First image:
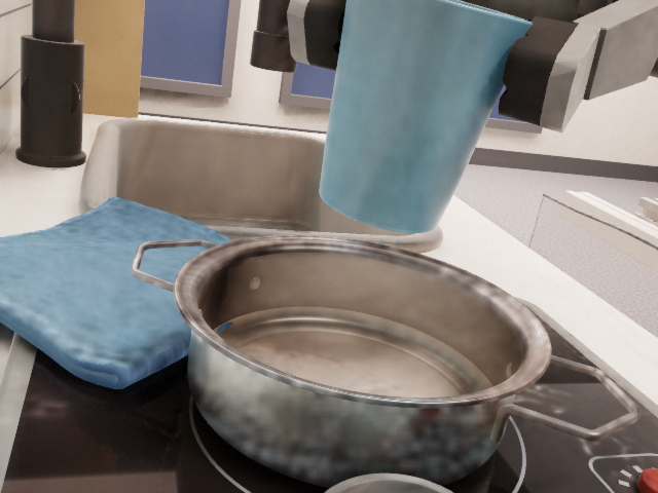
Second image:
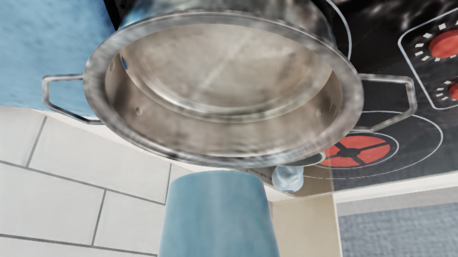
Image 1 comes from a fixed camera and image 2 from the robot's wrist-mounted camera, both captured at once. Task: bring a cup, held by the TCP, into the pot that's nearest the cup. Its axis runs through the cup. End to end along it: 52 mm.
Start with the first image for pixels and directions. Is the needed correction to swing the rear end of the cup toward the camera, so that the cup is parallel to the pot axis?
no
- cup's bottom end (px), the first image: (378, 206)
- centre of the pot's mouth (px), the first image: (359, 298)
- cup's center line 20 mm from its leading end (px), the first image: (400, 132)
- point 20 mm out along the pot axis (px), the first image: (372, 229)
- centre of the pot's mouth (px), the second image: (219, 118)
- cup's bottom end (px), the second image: (216, 186)
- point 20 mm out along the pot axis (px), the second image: (215, 167)
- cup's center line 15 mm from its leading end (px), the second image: (218, 232)
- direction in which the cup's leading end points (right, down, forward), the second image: [-0.06, -0.88, 0.48]
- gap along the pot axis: 26.7 mm
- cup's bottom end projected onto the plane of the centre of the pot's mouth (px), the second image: (221, 119)
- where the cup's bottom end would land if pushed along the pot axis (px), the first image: (360, 300)

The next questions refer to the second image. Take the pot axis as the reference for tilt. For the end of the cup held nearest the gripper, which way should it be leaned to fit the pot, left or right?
left

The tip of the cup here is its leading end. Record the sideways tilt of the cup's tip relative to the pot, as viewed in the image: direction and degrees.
Left, 6°

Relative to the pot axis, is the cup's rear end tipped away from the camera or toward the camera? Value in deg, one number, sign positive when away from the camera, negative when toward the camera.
0
